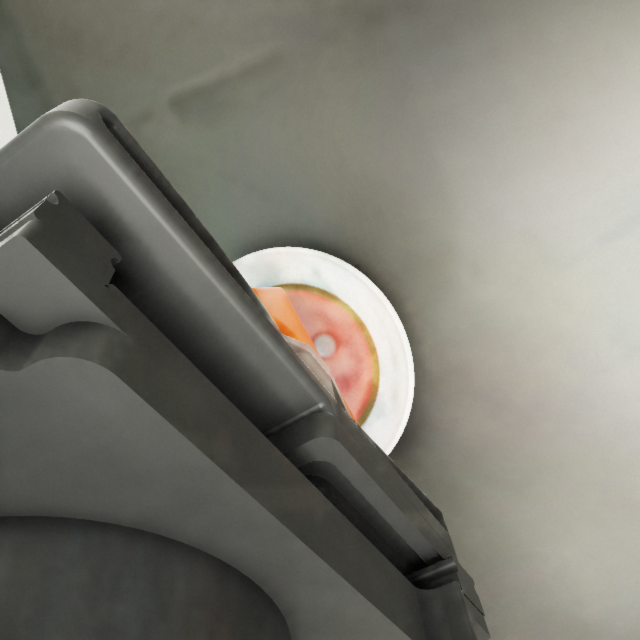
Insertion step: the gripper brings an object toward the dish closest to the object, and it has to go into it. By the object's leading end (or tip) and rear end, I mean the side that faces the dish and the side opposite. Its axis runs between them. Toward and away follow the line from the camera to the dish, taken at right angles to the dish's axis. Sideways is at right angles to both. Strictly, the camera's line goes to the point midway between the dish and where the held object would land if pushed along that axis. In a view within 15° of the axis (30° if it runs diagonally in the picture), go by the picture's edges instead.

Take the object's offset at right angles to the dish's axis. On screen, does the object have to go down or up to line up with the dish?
Up
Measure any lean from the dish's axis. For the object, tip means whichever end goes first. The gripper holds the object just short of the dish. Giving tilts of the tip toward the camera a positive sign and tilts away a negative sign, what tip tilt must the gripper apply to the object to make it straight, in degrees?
+6°
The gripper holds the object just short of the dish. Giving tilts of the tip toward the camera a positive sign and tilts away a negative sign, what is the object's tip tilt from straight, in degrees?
-6°
